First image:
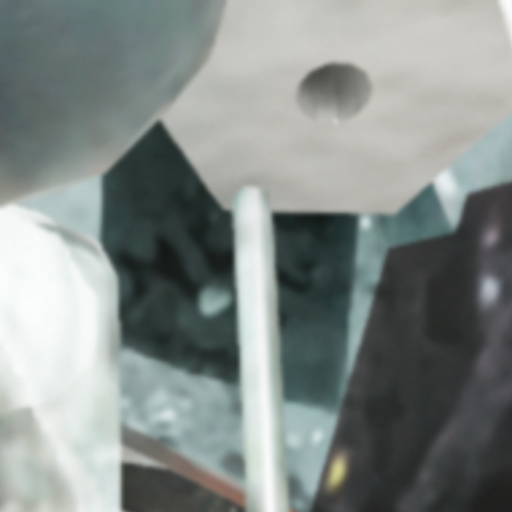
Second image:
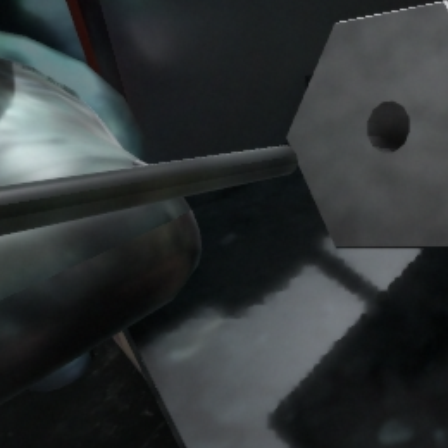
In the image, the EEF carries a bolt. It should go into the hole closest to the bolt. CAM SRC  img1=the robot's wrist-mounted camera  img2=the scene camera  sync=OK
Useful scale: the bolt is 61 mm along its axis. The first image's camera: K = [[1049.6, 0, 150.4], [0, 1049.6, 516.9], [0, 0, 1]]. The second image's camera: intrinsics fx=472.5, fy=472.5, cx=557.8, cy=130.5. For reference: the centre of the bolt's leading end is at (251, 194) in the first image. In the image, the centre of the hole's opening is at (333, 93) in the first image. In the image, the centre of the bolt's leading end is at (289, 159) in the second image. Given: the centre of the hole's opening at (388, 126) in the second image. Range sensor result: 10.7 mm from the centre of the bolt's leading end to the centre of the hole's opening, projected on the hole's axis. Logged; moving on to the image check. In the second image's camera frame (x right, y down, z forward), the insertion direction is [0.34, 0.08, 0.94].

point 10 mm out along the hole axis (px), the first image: (339, 158)
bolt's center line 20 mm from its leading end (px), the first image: (259, 355)
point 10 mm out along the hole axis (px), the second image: (341, 120)
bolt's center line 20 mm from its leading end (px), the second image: (135, 186)
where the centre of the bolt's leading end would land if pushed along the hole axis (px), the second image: (344, 160)
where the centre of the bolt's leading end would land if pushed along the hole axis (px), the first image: (249, 126)
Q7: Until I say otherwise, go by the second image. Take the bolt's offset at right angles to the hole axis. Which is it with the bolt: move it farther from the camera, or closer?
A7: Move it closer to the camera, 8.4 mm.
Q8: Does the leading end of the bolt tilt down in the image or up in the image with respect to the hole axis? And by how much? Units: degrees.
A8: 10° up
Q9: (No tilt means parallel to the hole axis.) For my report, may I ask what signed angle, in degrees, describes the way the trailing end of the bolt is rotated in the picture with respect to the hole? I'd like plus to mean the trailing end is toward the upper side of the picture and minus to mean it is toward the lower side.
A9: -10°
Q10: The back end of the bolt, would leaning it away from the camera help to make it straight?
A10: Yes
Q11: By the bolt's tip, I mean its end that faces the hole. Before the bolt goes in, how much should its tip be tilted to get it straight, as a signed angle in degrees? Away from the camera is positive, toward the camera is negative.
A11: -4°
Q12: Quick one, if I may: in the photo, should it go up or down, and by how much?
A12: Up, 6.2 mm
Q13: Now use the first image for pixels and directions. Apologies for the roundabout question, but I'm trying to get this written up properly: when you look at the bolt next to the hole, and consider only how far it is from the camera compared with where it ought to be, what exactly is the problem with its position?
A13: It's too far from the camera
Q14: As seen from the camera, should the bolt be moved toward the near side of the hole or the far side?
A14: near
